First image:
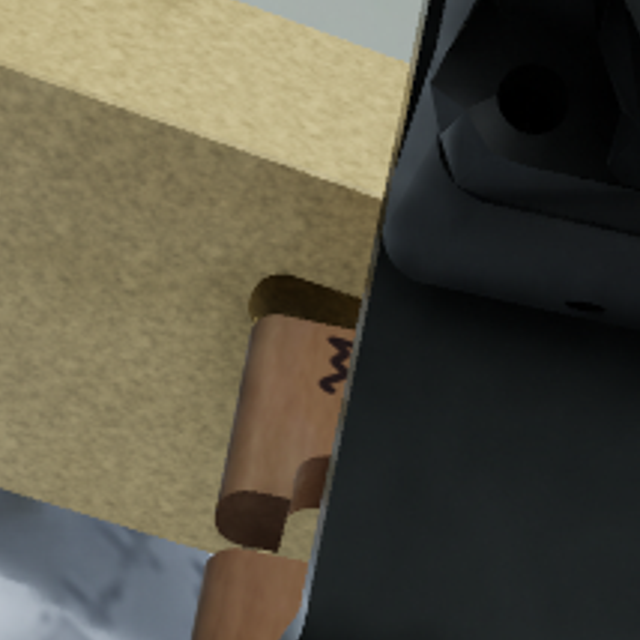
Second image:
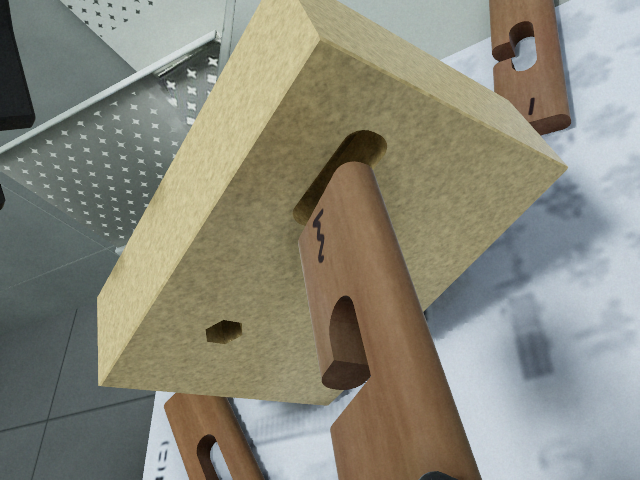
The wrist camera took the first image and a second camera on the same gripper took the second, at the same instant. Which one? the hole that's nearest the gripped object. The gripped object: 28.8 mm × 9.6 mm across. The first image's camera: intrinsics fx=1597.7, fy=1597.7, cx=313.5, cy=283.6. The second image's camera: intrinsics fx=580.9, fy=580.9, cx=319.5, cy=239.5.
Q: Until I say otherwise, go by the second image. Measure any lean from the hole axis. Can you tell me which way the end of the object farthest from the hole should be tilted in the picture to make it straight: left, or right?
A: Right
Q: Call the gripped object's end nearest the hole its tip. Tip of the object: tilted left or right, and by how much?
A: Right by 5.9°
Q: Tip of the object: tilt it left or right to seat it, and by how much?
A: Left by 5.9°
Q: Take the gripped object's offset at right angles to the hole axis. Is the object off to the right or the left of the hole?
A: It's off to the left.
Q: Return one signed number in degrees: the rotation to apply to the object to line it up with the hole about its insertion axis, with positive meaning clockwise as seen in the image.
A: 9.4
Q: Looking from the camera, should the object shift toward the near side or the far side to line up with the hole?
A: Far side
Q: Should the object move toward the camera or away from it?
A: away
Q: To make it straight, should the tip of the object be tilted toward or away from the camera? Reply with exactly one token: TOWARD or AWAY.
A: TOWARD
